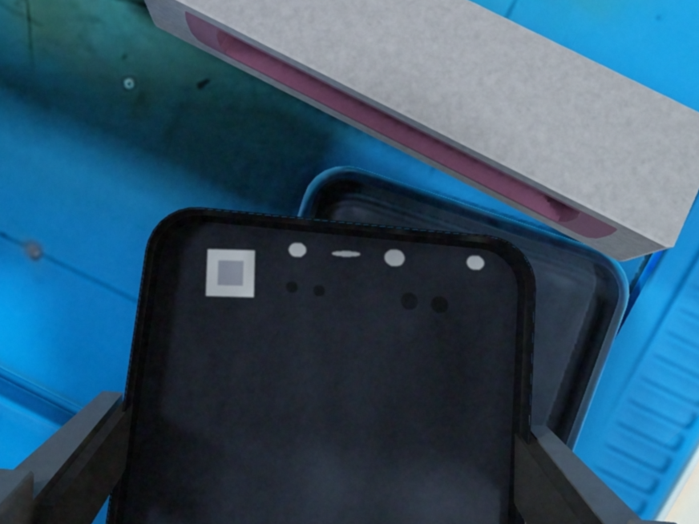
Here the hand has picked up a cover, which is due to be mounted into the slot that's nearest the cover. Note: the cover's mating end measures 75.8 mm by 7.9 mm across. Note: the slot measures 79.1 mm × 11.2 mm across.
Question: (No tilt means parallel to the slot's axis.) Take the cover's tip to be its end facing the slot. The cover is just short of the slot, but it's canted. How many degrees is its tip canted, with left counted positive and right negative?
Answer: +22°

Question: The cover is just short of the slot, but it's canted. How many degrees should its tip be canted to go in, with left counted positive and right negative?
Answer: -22°

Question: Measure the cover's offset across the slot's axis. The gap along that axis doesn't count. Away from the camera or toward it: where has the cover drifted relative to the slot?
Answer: Away from it

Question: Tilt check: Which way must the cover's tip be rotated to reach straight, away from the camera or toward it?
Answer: The tip must be rotated 2° toward the camera.
